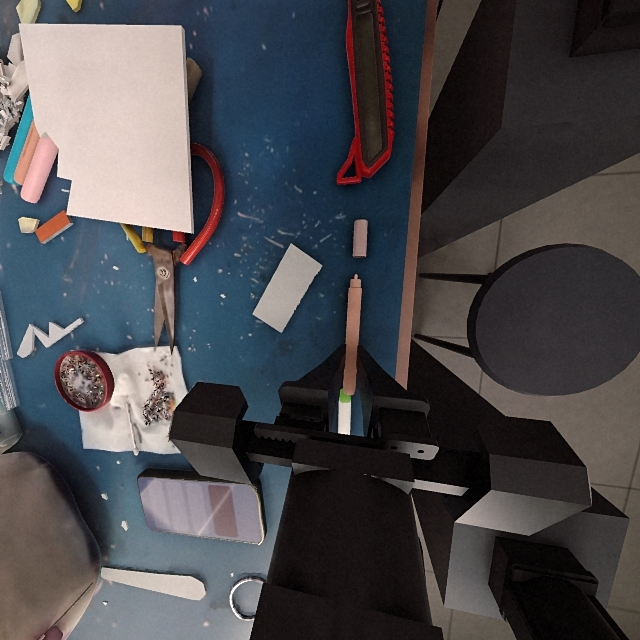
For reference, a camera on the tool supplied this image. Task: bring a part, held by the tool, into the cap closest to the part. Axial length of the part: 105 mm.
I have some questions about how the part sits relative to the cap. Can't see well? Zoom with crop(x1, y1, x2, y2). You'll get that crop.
crop(300, 220, 400, 320)
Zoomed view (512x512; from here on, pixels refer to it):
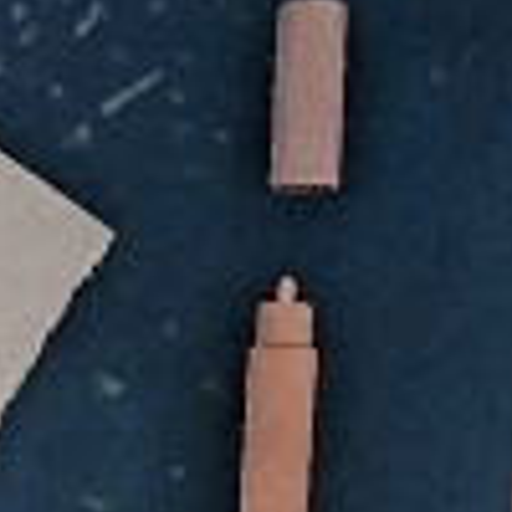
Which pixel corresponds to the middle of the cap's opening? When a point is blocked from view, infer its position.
(304, 189)
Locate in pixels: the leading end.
(287, 277)
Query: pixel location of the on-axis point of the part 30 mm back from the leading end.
(276, 455)
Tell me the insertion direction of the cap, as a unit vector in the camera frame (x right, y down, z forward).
[0.02, -0.99, -0.15]
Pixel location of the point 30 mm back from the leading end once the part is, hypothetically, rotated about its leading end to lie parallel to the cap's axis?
(279, 455)
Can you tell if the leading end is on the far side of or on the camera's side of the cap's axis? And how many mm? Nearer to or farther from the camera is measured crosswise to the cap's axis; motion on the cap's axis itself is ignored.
Can't tell exactly from this view: probably between 15.0 mm to the camera's side and 9.0 mm to the far side. A closer look or another angle would help.
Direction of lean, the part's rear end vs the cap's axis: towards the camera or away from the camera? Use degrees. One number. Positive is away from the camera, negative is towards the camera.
-6.5
